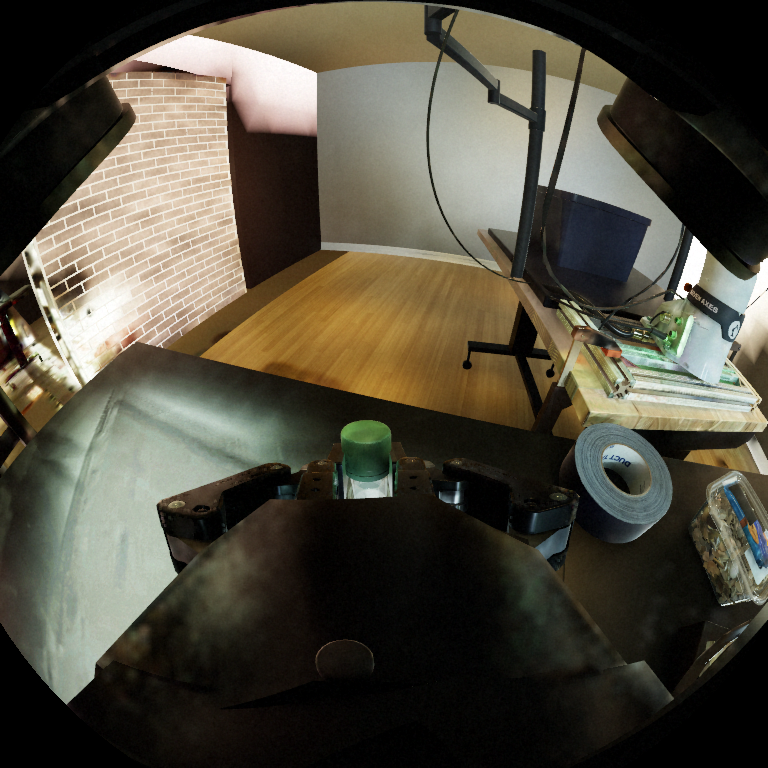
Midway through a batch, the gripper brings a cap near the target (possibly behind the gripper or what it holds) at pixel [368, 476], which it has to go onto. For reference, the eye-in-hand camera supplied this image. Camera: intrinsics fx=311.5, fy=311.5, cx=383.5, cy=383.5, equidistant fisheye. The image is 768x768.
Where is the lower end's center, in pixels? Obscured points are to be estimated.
(367,468)
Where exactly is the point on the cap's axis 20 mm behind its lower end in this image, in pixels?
(366,435)
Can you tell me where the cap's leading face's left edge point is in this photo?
(343,468)
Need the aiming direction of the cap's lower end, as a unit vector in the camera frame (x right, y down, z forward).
[0.01, 0.94, 0.35]
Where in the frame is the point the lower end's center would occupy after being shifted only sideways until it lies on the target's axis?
(367,470)
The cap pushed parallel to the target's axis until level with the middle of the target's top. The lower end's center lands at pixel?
(367,473)
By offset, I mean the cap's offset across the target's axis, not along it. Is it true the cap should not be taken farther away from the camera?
Yes
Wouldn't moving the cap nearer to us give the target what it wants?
Yes
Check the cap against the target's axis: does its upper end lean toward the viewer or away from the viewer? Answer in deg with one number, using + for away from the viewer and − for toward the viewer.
19
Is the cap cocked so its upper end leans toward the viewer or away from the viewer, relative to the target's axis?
away
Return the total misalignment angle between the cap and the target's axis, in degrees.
19°
